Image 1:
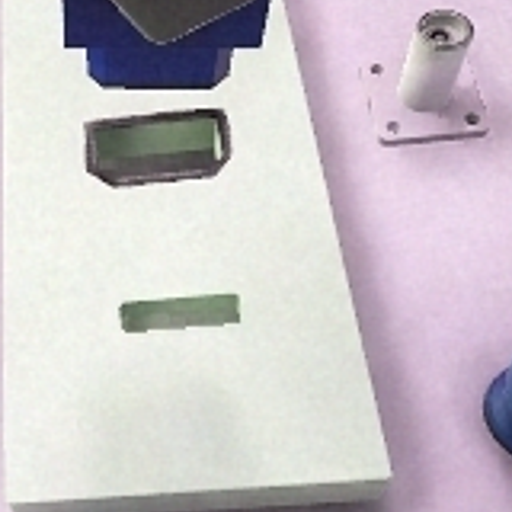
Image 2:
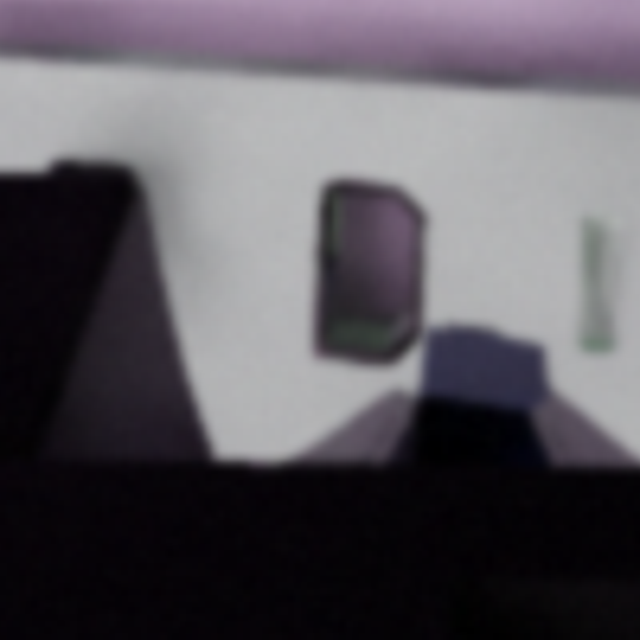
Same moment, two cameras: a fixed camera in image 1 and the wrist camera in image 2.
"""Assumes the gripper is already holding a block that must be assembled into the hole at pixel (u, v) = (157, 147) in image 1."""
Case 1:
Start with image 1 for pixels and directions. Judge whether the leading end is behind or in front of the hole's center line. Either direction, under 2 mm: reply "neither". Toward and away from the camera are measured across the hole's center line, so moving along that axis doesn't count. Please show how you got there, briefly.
Image 1: leading end at (157, 63), hole at (157, 147)
Image 2: leading end at (473, 409), hole at (370, 273)
Let g be the gap along the axis, d the offset away from image 1's camera, and s the offset to the right in image 1
s ≈ 0.4 mm
In image 1 it looks 9.9 mm out along the axis: 0.61 g + 0.79 d = 9.9
In image 2 it looks 13.5 mm across the axis (right is positive): -1.0 d - 0.09 s = 13.5
Solving: g = 33.8 mm, d = -13.5 mm
So: In front

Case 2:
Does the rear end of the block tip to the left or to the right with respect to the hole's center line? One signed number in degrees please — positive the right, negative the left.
4

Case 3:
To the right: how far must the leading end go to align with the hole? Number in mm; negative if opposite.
-0.4

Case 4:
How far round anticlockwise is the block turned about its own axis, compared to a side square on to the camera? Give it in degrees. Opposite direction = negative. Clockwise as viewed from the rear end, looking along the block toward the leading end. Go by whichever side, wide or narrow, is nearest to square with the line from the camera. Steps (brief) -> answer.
Across its leading end, its midline runs from (87, 63) to (228, 63)
Square to the camera, that would run from (87, 60) to (228, 67)
So it's rolled about 4° anticlockwise
So: 4
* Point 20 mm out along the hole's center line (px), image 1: (153, 59)
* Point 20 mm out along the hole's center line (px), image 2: (356, 340)
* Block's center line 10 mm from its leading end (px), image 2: (472, 449)
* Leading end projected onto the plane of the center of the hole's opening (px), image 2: (476, 283)
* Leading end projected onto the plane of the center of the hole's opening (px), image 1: (163, 219)
